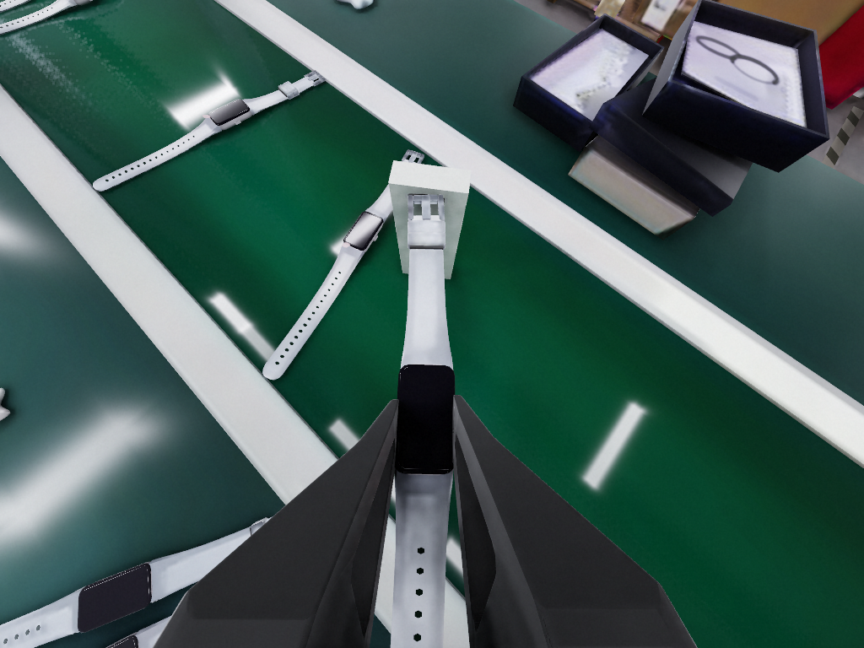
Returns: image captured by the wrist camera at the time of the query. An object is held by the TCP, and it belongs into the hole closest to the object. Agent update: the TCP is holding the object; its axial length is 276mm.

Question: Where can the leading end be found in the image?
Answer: (425, 195)

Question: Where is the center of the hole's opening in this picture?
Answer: (426, 197)

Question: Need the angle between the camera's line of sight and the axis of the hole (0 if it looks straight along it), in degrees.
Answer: 47°

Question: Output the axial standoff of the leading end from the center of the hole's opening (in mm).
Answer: 1.9 mm

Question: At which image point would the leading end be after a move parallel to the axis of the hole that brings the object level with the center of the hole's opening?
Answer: (426, 192)

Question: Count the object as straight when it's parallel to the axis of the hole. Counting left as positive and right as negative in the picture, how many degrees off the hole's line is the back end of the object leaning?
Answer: -7°

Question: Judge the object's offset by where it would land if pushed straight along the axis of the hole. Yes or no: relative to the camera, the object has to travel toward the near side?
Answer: No

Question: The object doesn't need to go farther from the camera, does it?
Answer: Yes, it does.

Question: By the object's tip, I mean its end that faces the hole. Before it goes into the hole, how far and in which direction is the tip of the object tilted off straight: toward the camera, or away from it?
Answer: 2° away from the camera

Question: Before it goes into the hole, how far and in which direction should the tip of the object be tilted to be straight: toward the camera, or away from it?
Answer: 2° toward the camera

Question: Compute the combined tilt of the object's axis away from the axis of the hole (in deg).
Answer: 7°
